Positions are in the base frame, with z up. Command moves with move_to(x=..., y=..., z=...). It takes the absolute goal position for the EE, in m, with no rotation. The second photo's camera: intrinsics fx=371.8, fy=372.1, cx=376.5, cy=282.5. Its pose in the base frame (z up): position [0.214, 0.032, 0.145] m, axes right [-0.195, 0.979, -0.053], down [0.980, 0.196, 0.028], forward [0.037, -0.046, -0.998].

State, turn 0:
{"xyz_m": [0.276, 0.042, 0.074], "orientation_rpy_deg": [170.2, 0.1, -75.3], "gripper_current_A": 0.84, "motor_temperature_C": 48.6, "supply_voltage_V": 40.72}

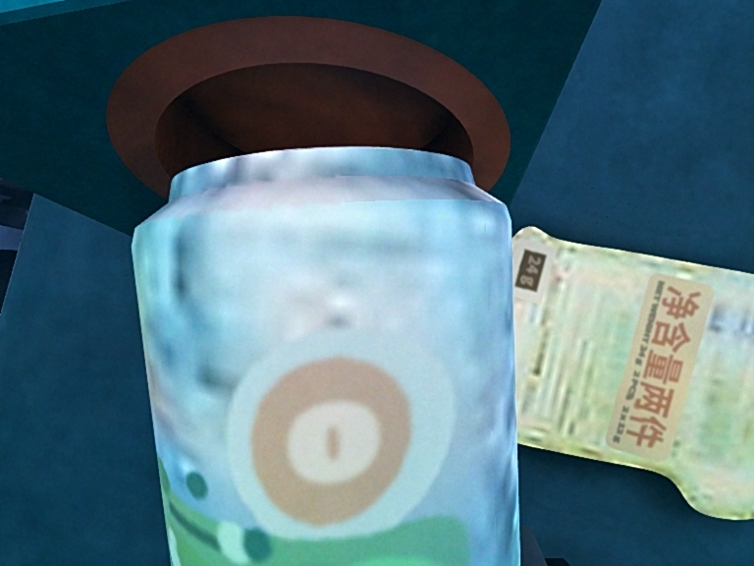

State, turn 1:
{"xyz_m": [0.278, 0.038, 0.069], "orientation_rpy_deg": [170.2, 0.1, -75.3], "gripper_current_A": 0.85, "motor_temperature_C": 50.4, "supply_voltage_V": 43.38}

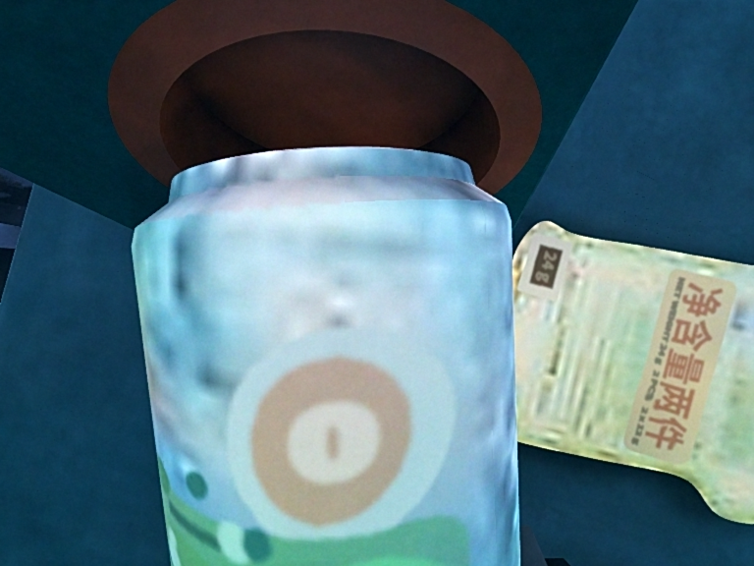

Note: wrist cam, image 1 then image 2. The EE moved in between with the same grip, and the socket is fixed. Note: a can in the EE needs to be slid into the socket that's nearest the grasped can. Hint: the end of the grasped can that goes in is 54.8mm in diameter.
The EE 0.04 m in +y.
move_to(x=0.278, y=0.078, z=0.069)
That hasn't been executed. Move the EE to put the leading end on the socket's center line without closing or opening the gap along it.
move_to(x=0.281, y=0.038, z=0.058)
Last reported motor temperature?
50.4 C
